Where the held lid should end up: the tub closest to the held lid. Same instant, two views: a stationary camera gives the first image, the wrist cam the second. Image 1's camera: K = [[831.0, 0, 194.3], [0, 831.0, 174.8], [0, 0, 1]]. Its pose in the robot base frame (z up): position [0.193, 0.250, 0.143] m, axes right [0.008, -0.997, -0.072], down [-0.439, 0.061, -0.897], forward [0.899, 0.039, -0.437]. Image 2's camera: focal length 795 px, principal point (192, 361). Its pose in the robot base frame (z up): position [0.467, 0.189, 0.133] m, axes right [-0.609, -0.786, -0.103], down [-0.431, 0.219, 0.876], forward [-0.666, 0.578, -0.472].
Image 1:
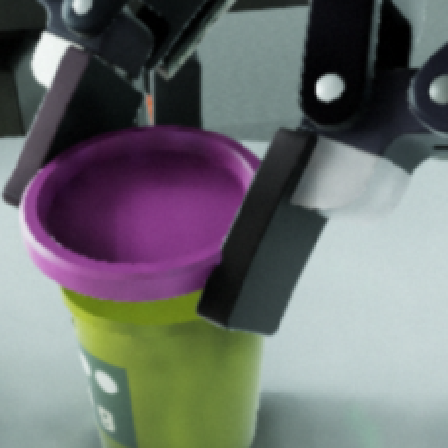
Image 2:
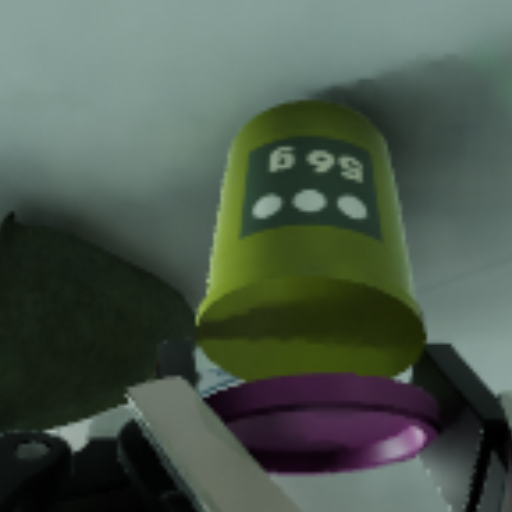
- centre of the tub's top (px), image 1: (167, 259)
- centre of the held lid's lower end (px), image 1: (149, 215)
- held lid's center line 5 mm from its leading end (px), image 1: (146, 195)
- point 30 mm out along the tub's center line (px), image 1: (154, 130)
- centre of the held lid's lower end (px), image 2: (310, 416)
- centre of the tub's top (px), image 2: (308, 342)
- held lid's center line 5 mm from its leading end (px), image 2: (311, 440)
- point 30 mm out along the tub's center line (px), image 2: (303, 481)
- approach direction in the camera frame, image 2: [0.10, -0.88, 0.47]
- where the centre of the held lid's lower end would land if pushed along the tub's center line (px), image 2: (312, 356)
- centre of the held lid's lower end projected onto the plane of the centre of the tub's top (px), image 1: (155, 273)

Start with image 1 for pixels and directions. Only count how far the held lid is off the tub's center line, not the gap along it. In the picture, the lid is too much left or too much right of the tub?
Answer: Too much left

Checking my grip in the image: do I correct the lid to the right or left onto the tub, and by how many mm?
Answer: Right, 2.8 mm

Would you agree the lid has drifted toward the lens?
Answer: Yes

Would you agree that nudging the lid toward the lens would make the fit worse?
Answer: Yes

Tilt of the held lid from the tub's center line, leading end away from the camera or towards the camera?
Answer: away

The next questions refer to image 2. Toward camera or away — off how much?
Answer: 5.8 mm away from the camera.

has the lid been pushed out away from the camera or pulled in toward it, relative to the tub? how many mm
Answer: pushed out away from the camera, 5.8 mm
